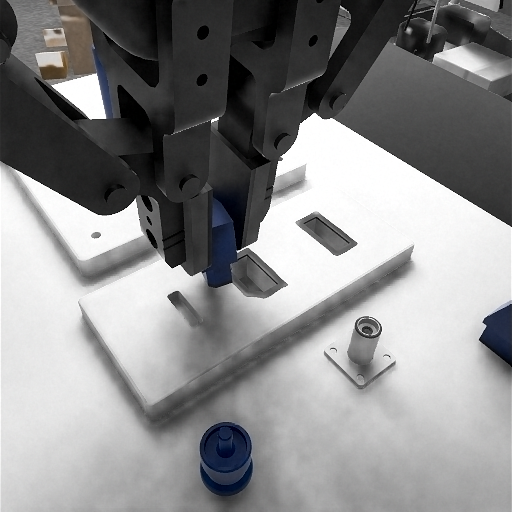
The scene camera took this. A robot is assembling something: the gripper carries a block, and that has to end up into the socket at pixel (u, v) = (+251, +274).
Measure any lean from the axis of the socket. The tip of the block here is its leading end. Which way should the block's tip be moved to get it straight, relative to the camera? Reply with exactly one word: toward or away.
away
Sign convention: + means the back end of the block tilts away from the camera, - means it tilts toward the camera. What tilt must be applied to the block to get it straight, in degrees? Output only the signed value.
-4
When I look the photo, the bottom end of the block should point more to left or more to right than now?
left
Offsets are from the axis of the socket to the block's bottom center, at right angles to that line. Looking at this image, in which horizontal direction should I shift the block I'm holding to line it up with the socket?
To the right.
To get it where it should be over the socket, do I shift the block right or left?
right
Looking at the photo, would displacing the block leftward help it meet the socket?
No
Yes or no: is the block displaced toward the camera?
Yes
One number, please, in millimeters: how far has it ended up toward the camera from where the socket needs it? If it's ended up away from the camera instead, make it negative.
+4 mm
